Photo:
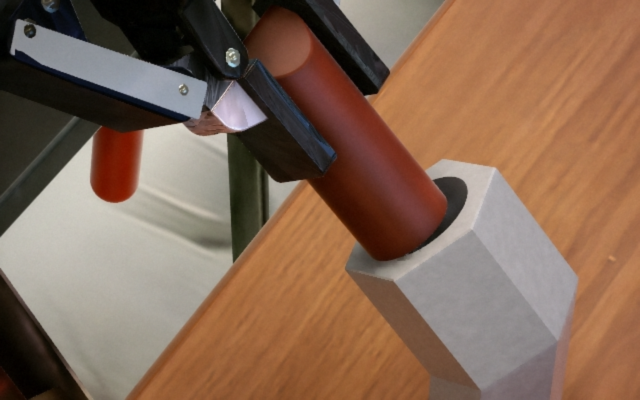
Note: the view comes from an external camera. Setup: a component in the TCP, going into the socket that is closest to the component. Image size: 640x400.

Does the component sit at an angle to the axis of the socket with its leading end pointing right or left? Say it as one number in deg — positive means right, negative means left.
1
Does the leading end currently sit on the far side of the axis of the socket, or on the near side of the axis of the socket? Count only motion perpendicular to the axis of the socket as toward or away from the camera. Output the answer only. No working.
near side
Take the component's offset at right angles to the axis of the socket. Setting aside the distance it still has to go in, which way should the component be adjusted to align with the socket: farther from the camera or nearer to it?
Farther
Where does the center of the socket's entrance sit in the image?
(418, 217)
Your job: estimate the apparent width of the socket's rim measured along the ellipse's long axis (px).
116 px
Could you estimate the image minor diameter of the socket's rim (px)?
53 px
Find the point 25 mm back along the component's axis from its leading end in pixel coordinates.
(357, 164)
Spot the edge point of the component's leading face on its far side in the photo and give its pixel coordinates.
(395, 209)
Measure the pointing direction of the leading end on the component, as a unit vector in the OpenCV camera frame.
[0.58, 0.69, 0.43]
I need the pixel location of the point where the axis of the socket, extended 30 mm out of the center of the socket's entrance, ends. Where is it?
(359, 141)
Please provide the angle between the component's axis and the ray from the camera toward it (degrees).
63°
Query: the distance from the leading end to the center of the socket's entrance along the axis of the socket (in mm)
0.8 mm
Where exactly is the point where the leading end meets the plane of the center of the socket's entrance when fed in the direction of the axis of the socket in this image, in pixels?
(409, 228)
